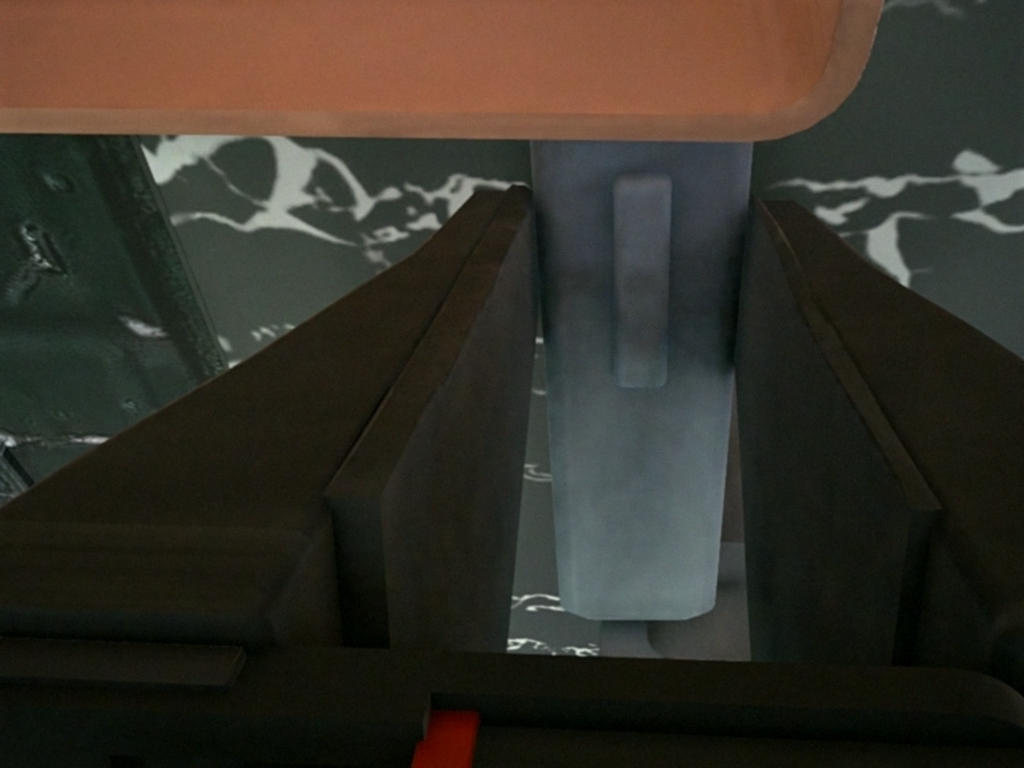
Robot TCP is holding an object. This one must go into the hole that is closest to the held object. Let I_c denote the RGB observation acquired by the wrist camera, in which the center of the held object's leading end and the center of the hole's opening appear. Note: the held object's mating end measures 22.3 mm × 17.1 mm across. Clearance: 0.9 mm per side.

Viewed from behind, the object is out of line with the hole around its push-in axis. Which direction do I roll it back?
Clockwise

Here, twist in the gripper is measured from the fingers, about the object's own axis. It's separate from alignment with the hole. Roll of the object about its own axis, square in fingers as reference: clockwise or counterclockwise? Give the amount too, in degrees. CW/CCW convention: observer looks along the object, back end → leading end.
2 deg counterclockwise

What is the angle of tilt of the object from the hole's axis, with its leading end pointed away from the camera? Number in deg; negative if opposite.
-21

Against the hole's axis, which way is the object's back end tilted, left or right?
left

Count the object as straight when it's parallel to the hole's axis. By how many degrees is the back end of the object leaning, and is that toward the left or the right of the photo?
4°, toward the left.

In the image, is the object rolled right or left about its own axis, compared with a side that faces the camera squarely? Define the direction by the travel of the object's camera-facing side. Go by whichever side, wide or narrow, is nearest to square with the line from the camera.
right

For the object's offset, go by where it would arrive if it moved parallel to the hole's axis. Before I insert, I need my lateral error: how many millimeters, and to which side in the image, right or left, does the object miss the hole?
13.7 mm, left

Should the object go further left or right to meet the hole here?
right

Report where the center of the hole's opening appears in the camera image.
[727, 599]

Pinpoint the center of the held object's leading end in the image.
[635, 586]

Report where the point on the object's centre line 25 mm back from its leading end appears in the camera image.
[636, 451]

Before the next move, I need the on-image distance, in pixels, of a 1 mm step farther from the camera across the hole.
6.2

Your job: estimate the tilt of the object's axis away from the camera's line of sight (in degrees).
46

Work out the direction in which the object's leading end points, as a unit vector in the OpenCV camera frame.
[0.06, 0.84, 0.54]

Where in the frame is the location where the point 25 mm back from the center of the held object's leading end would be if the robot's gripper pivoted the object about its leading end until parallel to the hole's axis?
[638, 503]

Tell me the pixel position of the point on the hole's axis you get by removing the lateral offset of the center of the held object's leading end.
[729, 590]

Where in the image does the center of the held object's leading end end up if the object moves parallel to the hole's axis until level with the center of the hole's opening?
[634, 595]

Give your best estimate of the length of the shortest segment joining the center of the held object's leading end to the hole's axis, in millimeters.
13.8
